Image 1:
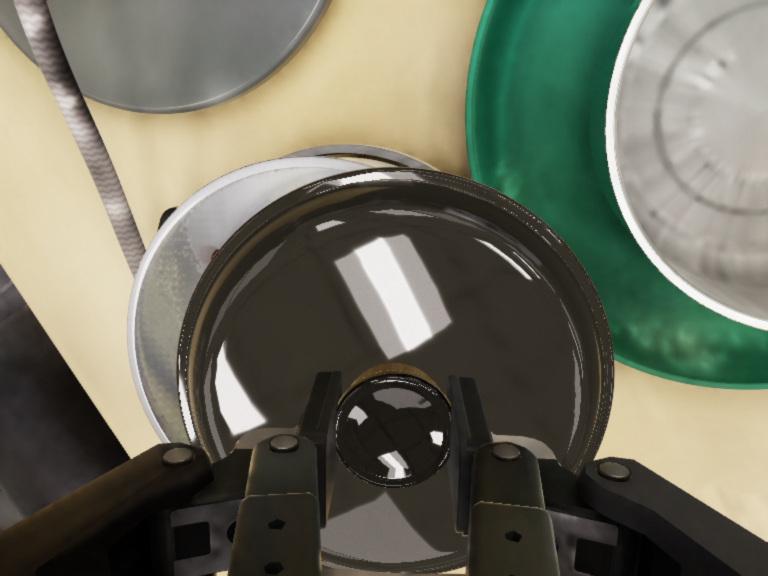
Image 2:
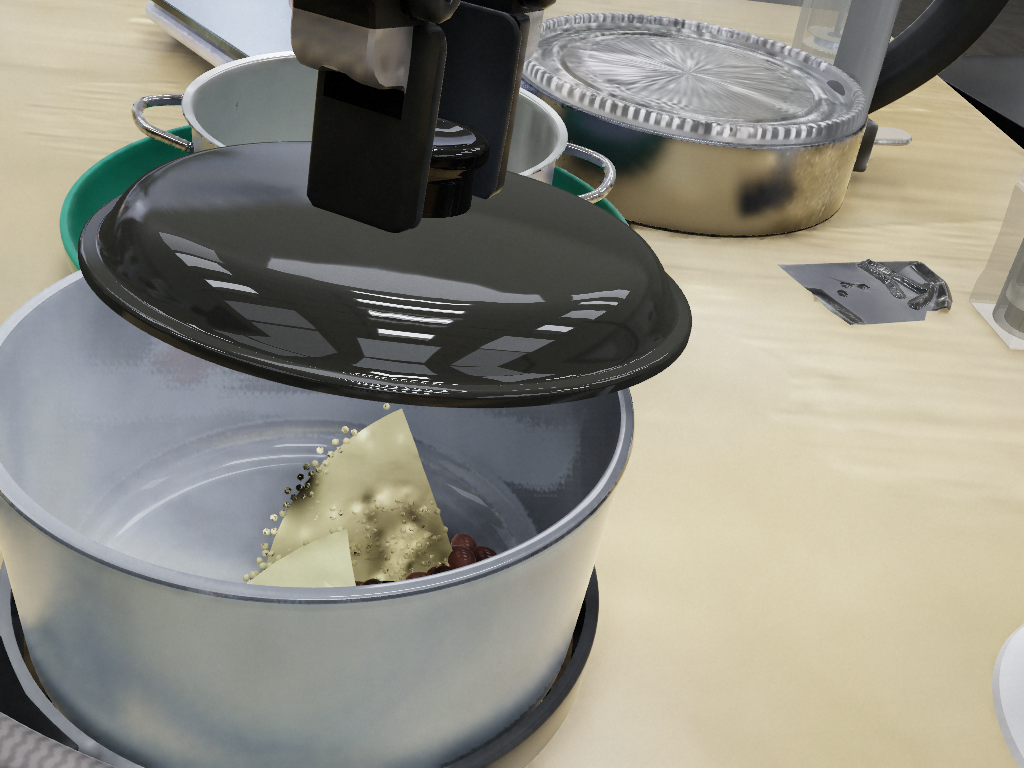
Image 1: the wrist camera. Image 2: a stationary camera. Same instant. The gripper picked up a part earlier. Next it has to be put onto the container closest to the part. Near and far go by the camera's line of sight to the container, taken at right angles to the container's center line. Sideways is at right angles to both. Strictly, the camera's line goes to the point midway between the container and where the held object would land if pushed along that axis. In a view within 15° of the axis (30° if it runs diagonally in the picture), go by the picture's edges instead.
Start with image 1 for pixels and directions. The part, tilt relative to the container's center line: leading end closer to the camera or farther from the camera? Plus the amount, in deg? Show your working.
Leading end at (394, 387)
20 mm back along its center line: (394, 418)
If it were straight, that would be at (383, 419)
The difference has a component of 5.5 px closer to the camera
At about 3.59 px/mm, that's 5.5 / 3.59 = 1.5 mm
Its rear end leans asin(1.5 / 20) = 4° that way, so its leading end points farther from the camera
Answer: Farther, 4°

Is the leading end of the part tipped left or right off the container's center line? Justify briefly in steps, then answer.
Leading end at (394, 387)
20 mm back along its center line: (394, 418)
If it were straight, that would be at (383, 419)
The difference has a component of 9.0 px right
At about 4.0 px/mm, that's 9.0 / 4.0 = 2.2 mm
Its rear end leans asin(2.2 / 20) = 6° that way, so its leading end points left
Answer: Left

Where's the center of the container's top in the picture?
(314, 363)

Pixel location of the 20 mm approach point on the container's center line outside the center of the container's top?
(296, 390)

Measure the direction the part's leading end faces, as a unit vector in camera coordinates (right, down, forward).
[0.02, -0.24, 0.97]

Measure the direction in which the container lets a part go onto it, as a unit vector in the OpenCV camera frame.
[0.15, -0.26, 0.95]

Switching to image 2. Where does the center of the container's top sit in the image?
(319, 369)

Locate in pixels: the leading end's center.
(397, 266)

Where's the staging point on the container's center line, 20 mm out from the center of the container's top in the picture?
(322, 278)

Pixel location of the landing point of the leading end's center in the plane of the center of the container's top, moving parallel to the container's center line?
(393, 317)

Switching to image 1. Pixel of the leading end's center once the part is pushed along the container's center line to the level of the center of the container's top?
(399, 370)
